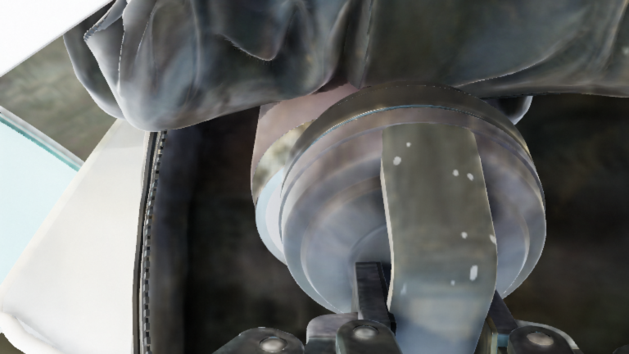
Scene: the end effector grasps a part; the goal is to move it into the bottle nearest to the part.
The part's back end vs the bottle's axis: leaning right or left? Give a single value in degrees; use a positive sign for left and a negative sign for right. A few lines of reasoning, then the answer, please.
Leading end at [402, 173]
50 mm back along its center line: [418, 297]
If it were straight, that would be at [415, 304]
The difference has a component of 3.3 px right
At about 3.85 px/mm, that's 3.3 / 3.85 = 0.9 mm
Its back end leans asin(0.9 / 50) = 1° that way, so its leading end points left
Answer: -1
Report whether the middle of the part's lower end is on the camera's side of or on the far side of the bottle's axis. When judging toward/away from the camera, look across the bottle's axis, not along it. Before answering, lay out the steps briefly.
Leading end at [402, 173], bottle at [360, 222]
Gap along the axis ≈ 7.7 mm
Pushed straight in, it lands at [400, 157]
Its miss has a component of 63.0 px towards the camera
Scale that way ≈ 2.0 px/mm
Offset = 63.0 / 2.0 = 31.5 mm
Answer: camera's side
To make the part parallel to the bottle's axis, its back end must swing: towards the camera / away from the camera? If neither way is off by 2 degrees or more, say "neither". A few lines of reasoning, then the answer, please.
If it were straight, the part would be seen about 44° from end-on
It's seen about 41° from end-on
Its back end leans 44 - 41 = 3° towards the camera, so its leading end points away from the camera
Answer: away
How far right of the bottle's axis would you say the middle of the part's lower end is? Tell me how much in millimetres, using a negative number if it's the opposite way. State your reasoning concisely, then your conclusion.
Leading end at [402, 173], bottle at [360, 222]
Gap along the axis ≈ 7.7 mm
Pushed straight in, it lands at [400, 157]
Its miss has a component of 44.1 px right
Scale that way ≈ 2.88 px/mm
Offset = 44.1 / 2.88 = 15.3 mm
Answer: 15.3
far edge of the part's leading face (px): [404, 246]
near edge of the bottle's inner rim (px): [353, 151]
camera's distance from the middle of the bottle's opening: 23.0 cm
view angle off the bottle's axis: 48 degrees
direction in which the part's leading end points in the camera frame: [0.02, -0.65, 0.76]
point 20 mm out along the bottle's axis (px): [361, 266]
